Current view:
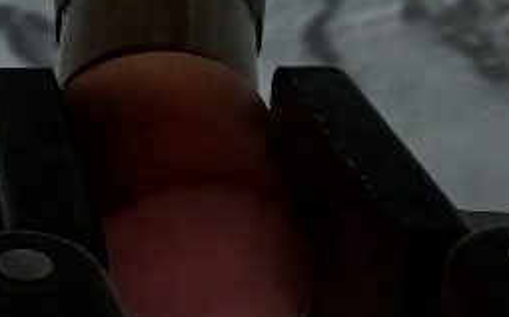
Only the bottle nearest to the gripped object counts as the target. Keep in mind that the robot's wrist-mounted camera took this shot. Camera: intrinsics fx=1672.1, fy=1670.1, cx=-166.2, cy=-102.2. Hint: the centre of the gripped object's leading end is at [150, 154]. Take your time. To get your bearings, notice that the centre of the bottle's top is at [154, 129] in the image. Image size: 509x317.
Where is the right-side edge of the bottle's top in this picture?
[262, 135]
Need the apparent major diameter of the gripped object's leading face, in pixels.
251 px
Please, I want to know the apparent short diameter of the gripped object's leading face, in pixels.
198 px
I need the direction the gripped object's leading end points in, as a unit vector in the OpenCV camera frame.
[0.01, -0.47, 0.88]
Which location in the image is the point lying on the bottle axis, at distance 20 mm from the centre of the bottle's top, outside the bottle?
[150, 263]
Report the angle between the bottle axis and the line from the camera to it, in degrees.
38 degrees
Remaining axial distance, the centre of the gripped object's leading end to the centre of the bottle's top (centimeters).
0.43 cm
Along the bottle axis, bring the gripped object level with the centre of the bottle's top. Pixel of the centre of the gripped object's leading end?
[151, 127]
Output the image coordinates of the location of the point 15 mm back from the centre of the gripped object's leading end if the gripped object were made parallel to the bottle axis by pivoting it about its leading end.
[147, 257]
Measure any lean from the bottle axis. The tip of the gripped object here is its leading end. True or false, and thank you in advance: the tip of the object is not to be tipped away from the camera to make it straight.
True
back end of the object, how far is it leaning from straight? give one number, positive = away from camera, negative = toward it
-2°
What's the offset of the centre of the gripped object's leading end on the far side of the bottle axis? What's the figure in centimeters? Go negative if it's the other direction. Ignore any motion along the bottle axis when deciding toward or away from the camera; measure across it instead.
-0.01
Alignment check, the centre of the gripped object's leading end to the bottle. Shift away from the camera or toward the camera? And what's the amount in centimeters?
Away, 0.01 cm
